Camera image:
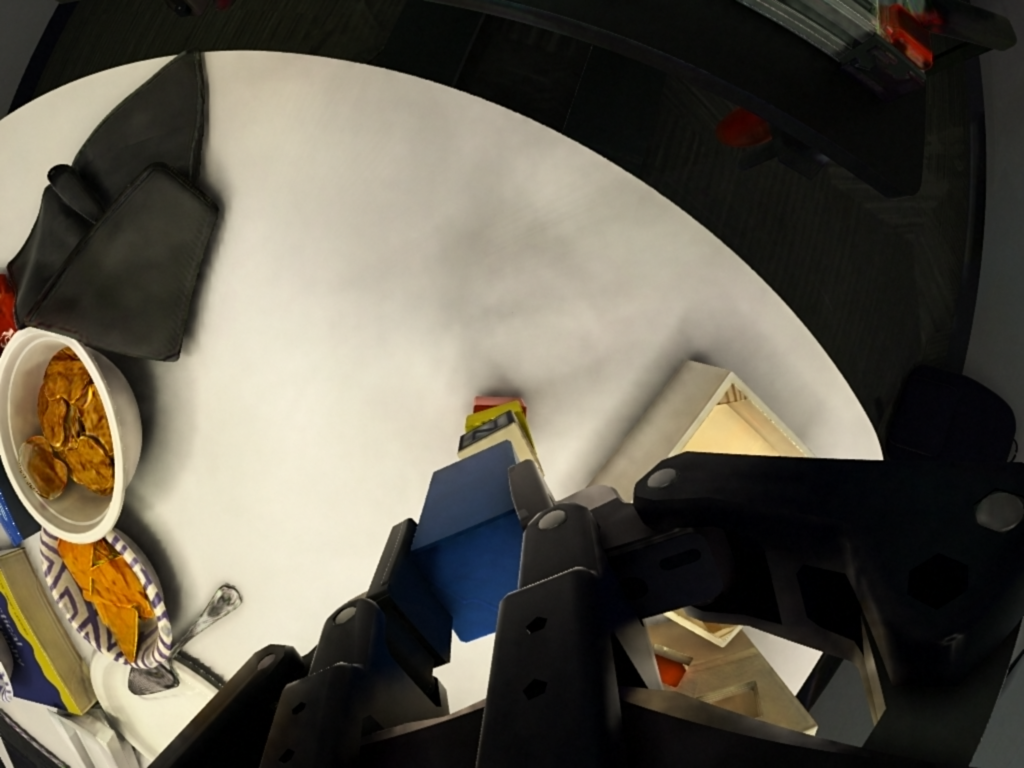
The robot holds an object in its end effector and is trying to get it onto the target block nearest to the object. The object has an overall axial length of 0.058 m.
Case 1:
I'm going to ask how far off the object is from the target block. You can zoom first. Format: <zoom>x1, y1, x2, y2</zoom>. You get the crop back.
<zoom>380, 350, 650, 620</zoom>
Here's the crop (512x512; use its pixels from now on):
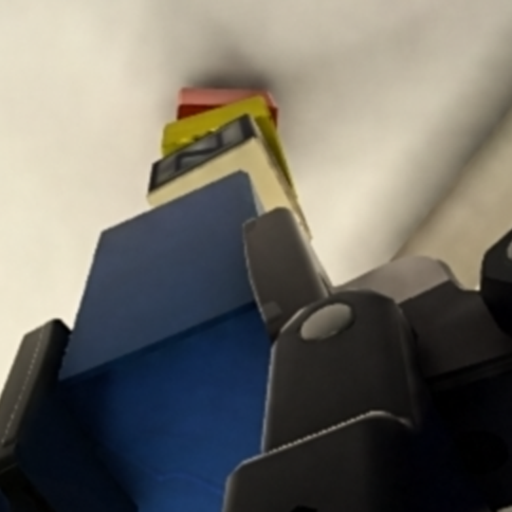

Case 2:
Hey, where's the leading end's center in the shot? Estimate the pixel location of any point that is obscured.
[203, 269]

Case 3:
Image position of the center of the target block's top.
[230, 219]

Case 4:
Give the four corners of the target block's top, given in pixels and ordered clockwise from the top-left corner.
[142, 194], [257, 134], [315, 243], [204, 300]

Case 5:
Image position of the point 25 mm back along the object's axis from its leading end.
[206, 327]

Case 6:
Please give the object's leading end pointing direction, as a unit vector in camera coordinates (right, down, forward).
[-0.06, -0.14, 0.99]

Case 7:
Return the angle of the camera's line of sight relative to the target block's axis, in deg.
18°

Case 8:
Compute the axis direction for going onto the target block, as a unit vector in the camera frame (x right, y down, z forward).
[-0.06, -0.14, 0.99]

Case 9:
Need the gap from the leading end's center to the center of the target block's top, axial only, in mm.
47.3 mm

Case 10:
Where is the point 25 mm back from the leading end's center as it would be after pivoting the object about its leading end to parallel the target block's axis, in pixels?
[206, 327]

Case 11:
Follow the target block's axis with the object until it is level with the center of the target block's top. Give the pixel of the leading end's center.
[200, 195]

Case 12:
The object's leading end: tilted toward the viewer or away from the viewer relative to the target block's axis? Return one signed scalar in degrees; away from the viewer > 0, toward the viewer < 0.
0

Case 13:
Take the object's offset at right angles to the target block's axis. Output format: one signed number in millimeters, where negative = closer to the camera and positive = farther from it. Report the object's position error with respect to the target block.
-6.5

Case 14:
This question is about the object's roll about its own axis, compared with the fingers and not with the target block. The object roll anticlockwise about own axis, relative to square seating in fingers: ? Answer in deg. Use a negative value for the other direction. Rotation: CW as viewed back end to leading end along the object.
-4

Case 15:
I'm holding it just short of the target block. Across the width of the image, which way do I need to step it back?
To the right.

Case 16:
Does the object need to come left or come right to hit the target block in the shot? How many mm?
Right, 6.2 mm

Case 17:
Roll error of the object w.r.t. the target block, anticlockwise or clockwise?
clockwise

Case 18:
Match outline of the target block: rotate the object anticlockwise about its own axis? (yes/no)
yes
